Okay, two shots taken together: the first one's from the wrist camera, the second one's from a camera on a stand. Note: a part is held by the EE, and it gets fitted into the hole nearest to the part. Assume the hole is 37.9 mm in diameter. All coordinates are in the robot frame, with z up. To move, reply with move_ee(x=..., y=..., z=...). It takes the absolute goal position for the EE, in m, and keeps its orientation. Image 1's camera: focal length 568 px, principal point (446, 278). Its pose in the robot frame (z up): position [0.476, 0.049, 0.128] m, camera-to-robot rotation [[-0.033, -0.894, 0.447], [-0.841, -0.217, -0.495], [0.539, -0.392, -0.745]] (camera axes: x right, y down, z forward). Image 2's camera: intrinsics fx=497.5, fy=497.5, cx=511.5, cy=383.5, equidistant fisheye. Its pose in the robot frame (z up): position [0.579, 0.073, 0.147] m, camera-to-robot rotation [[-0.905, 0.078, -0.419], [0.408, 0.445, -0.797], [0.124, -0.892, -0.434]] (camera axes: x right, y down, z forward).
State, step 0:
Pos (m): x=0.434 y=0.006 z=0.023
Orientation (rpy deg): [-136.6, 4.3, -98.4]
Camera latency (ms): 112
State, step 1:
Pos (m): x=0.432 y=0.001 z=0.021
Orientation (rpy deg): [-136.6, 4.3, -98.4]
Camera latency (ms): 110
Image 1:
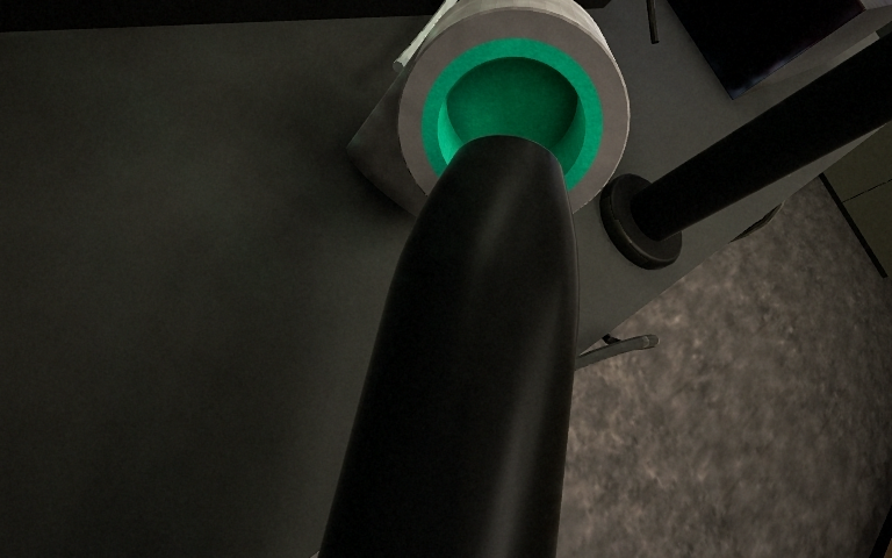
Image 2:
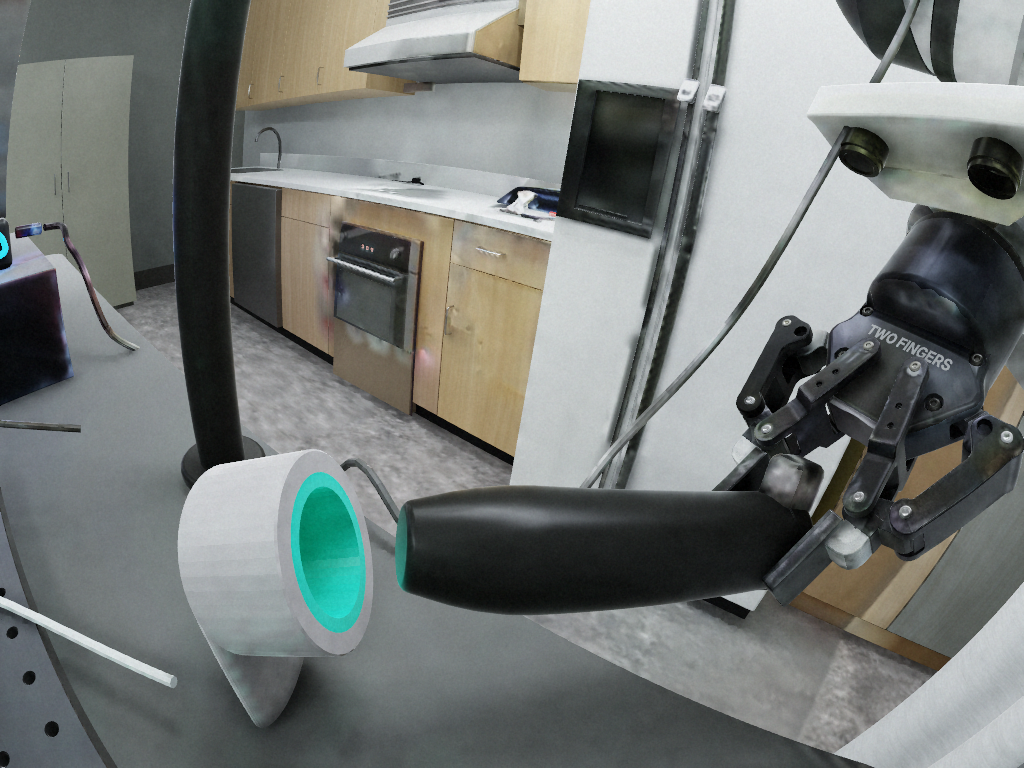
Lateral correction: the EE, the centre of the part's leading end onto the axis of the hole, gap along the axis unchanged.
move_ee(x=0.432, y=0.001, z=0.021)
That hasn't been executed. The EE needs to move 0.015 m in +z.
move_ee(x=0.432, y=0.001, z=0.036)
